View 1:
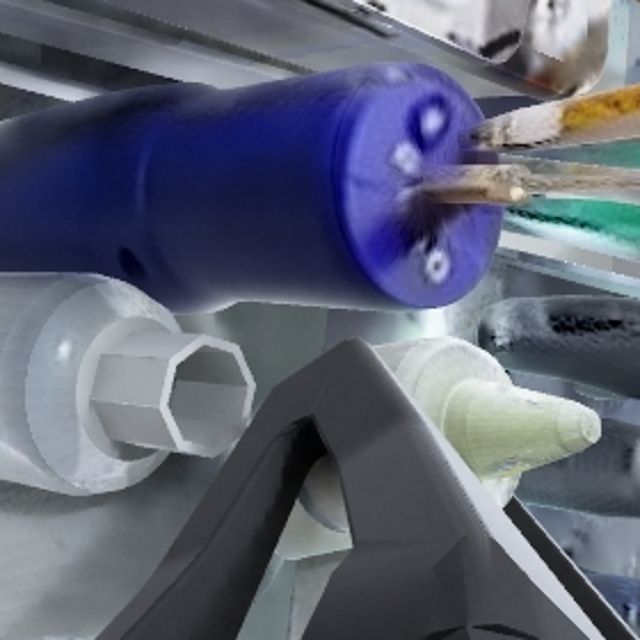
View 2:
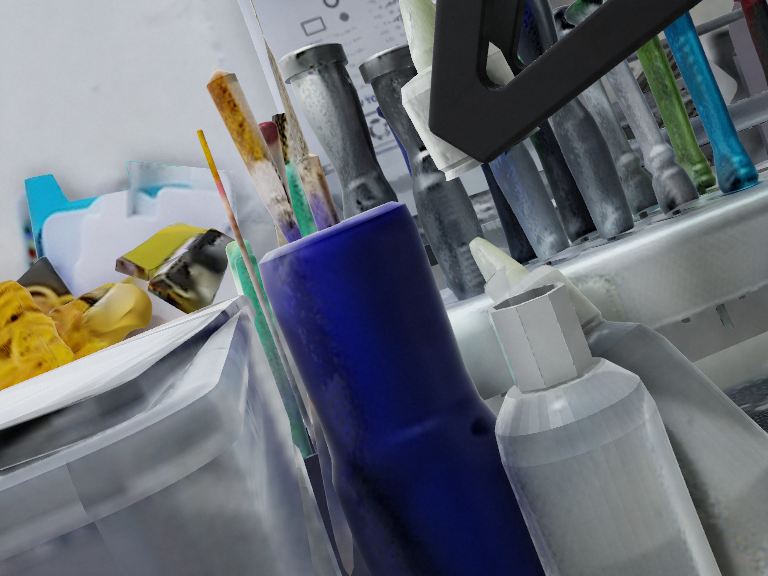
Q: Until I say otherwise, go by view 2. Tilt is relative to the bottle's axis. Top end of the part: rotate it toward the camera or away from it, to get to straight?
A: Away
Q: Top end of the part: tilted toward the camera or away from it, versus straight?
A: Toward
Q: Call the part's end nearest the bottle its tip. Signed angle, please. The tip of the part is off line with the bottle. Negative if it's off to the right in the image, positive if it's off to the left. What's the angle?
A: -8°
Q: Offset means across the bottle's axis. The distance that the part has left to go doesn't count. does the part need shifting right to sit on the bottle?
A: no
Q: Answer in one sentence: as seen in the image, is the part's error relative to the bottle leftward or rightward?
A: Its error is rightward.
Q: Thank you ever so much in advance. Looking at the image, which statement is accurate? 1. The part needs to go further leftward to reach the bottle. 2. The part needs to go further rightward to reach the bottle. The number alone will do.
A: 1
